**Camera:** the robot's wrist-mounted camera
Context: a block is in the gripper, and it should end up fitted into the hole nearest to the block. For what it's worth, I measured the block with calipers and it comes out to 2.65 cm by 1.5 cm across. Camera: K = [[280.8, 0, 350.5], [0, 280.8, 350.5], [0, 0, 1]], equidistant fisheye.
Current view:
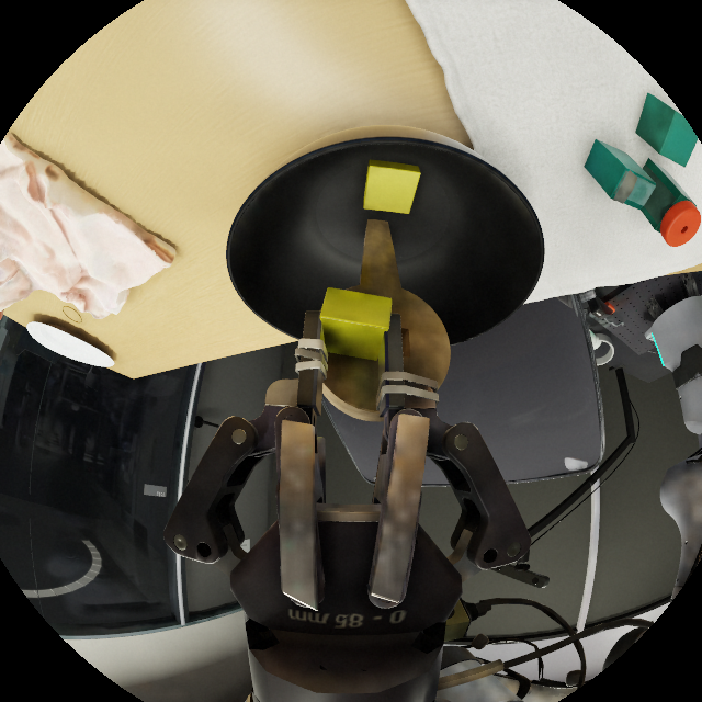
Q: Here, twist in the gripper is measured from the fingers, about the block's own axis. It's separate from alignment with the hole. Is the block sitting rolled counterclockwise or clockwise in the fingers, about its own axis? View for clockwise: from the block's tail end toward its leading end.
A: clockwise
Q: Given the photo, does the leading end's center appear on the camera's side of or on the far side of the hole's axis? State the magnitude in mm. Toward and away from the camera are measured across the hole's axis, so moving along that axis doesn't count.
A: 6.5 mm to the camera's side
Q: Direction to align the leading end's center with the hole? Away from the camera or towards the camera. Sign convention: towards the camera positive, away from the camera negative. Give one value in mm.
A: -6.5
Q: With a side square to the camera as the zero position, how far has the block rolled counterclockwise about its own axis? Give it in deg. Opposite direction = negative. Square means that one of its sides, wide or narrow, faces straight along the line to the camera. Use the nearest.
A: -1
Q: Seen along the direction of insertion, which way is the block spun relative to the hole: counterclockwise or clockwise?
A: It's spun clockwise.
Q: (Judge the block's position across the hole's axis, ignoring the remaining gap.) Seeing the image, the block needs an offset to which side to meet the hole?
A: The right
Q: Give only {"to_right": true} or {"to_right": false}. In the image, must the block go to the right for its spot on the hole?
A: {"to_right": true}
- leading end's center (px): [351, 342]
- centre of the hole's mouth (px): [383, 341]
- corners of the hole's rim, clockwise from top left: [355, 325], [408, 328], [410, 357], [355, 354]
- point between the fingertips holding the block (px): [352, 323]
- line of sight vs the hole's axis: 28°
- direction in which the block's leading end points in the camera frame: [-0.07, 0.44, 0.90]
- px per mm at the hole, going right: 2.0
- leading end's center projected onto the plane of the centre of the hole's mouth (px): [351, 344]
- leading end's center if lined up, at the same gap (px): [383, 339]
